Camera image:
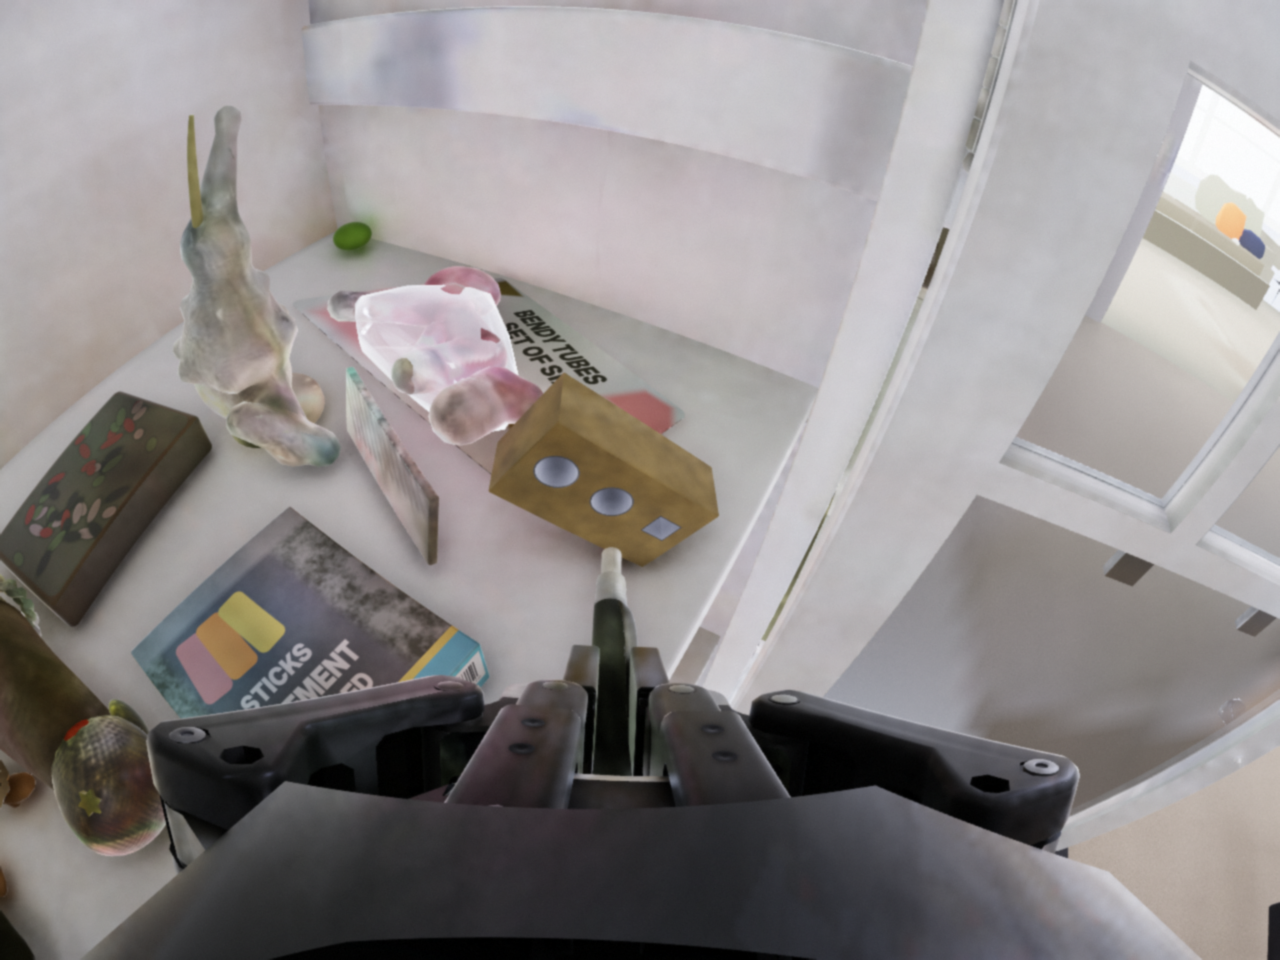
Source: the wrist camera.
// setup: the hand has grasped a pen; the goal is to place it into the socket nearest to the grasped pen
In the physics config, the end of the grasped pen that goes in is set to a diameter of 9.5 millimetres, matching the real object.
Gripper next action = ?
Tilt the pen's rear end 8 deg away from the camera, pivoting on its leading end. Then slide it straight in.
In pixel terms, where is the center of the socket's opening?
(611, 502)
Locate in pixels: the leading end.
(611, 553)
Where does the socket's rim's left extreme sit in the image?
(591, 502)
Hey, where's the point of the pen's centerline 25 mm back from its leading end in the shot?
(611, 616)
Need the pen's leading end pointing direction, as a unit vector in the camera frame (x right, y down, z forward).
[-0.03, -0.64, 0.77]
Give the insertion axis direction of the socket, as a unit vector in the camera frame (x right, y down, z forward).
[-0.03, -0.74, 0.68]
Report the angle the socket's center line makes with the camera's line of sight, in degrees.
49
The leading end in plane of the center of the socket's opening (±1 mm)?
no
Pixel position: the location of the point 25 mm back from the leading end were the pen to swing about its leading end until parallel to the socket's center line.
(611, 623)
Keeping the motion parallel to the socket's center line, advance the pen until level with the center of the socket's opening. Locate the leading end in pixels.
(611, 502)
